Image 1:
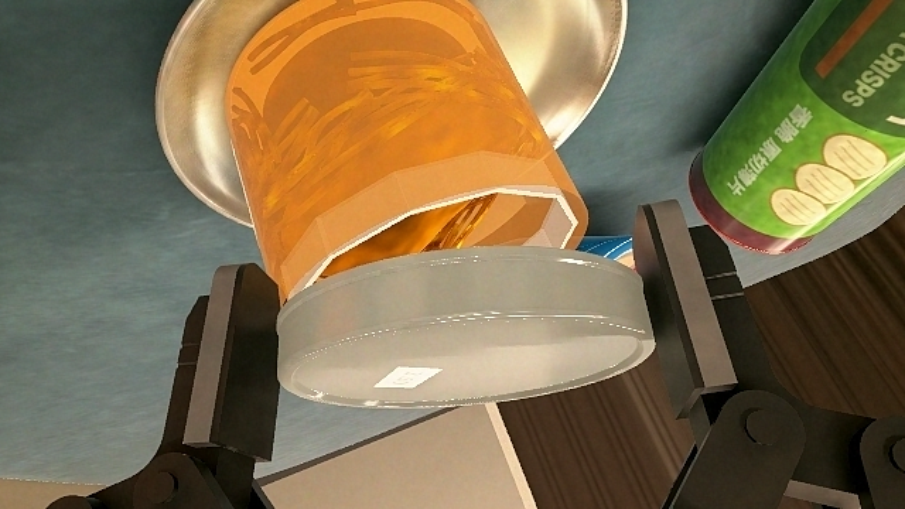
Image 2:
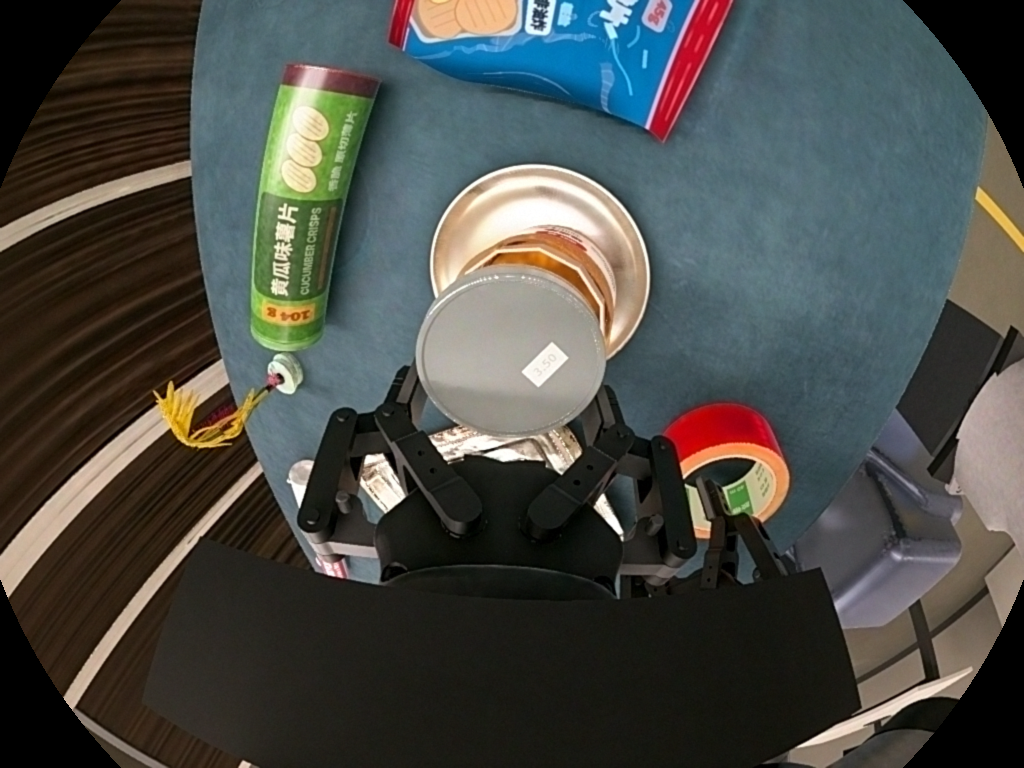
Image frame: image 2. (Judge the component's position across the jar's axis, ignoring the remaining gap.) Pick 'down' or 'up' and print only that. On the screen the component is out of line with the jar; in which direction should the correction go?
up
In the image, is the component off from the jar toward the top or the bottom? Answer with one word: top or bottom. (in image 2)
bottom
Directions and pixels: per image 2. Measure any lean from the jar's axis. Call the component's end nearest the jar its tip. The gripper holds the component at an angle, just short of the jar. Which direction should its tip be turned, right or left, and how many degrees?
Right, 15 degrees
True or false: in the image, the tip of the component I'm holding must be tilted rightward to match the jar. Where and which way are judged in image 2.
True
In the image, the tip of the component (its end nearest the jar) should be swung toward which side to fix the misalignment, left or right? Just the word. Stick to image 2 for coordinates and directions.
right
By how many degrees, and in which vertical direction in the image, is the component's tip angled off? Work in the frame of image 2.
2° up
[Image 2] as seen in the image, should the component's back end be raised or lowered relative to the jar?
it should be raised.
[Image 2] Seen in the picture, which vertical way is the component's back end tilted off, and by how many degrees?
Down, 2°
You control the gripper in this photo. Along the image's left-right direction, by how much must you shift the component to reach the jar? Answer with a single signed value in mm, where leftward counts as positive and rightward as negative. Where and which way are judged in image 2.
-2.9 mm
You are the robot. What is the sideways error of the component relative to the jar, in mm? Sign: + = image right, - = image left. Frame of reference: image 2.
-2.9 mm
